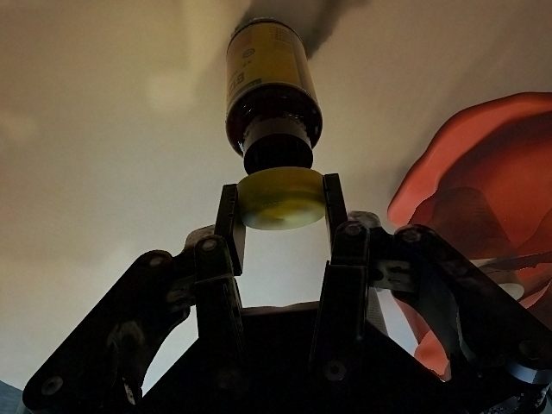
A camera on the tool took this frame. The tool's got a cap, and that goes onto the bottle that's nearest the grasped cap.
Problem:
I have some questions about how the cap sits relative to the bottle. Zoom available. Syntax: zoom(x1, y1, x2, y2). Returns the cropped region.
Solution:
zoom(200, 100, 360, 260)
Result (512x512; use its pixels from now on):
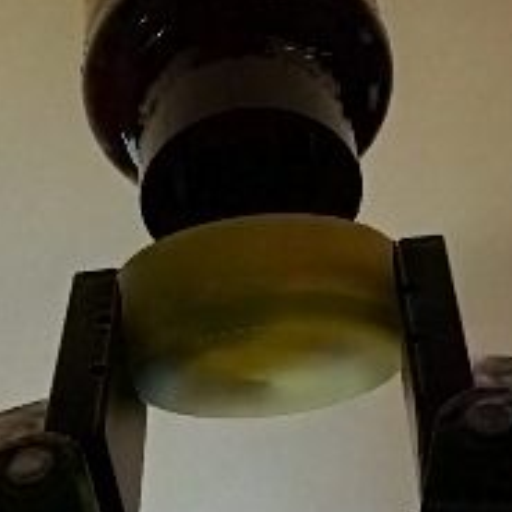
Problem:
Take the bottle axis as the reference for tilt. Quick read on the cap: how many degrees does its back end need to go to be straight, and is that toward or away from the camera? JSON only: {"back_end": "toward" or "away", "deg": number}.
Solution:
{"back_end": "toward", "deg": 23}
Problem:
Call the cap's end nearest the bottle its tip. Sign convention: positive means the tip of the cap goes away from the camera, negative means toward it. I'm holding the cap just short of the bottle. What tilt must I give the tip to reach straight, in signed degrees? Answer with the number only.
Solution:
23
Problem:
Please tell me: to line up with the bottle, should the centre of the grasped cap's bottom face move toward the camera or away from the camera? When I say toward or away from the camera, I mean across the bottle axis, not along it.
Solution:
toward
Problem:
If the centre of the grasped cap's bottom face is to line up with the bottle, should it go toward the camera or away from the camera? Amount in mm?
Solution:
toward, 1.8 mm
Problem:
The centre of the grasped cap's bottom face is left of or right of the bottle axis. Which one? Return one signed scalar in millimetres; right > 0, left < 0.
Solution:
-0.4
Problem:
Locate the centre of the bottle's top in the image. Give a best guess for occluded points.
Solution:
[252, 199]
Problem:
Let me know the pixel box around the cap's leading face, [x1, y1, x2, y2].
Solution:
[115, 213, 400, 332]
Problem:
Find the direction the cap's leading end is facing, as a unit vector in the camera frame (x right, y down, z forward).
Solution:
[-0.10, -0.93, 0.36]
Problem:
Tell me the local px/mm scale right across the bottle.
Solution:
6.8
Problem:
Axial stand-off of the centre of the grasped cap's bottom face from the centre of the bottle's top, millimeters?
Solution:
14.9 mm
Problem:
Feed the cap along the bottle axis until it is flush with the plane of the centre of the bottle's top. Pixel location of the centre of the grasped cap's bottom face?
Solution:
[250, 208]
